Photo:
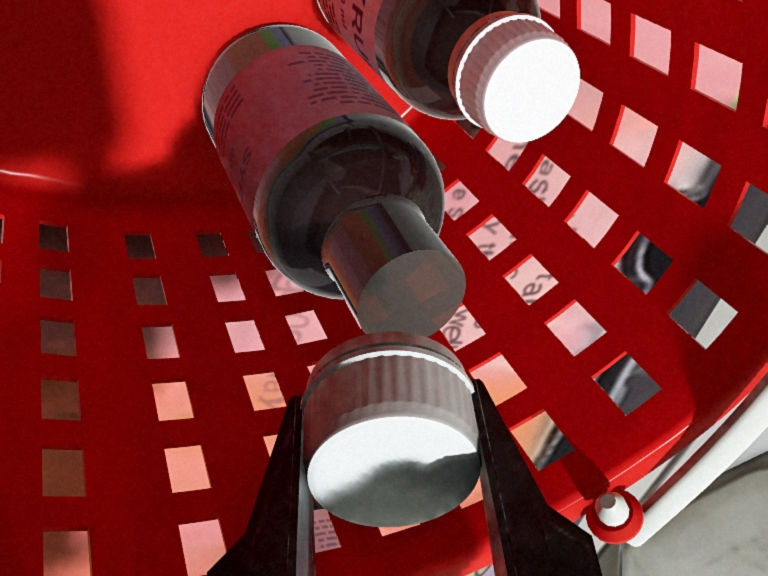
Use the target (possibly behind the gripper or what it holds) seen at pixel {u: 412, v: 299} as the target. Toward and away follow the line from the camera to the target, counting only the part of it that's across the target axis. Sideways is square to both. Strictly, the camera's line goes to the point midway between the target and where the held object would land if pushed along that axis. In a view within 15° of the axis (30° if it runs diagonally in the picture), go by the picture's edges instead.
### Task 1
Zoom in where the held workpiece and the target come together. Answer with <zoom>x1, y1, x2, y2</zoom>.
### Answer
<zoom>120, 110, 530, 520</zoom>
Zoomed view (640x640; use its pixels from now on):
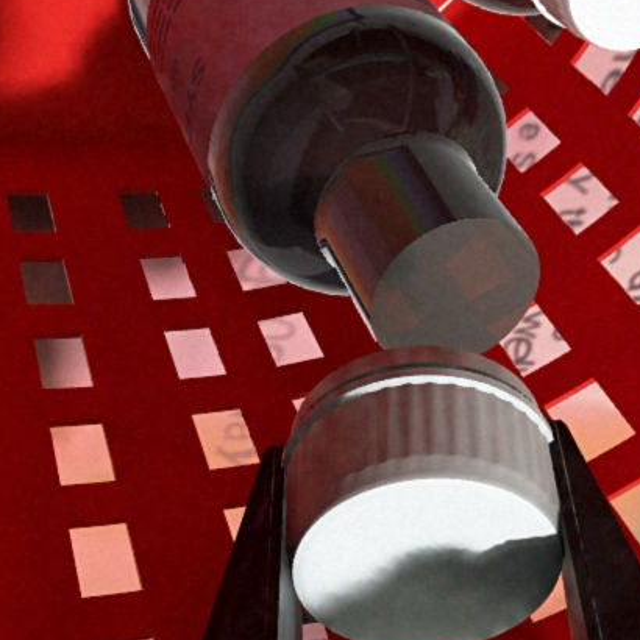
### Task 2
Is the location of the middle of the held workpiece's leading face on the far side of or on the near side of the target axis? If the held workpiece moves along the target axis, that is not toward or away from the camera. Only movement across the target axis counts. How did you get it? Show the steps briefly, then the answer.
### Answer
Leading end at x=416, y=437, target at x=456, y=296
Gap along the axis ≈ 12.2 mm
Pushed straight on, it lands at x=380, y=370
Its miss has a component of 24.1 px to the far side
Scale that way ≈ 5.93 px/mm
Offset = 24.1 / 5.93 = 4.1 mm
Final answer: Far side
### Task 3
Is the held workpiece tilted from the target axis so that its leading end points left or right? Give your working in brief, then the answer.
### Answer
Leading end at x=416, y=437
10 mm back along its center line: x=422, y=505
If it were straight, that would be at x=450, y=499
The difference has a component of 26.7 px left
At about 9.34 px/mm, that's 26.7 / 9.34 = 2.9 mm
Its back end leans asin(2.9 / 10) = 17° that way, so its leading end points right
Final answer: Right
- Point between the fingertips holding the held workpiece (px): x=416, y=439
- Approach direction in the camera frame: [-0.36, -0.57, 0.74]
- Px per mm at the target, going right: 8.4
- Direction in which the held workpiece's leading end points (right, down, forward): [-0.06, -0.62, 0.78]
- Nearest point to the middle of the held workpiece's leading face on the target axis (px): x=499, y=359
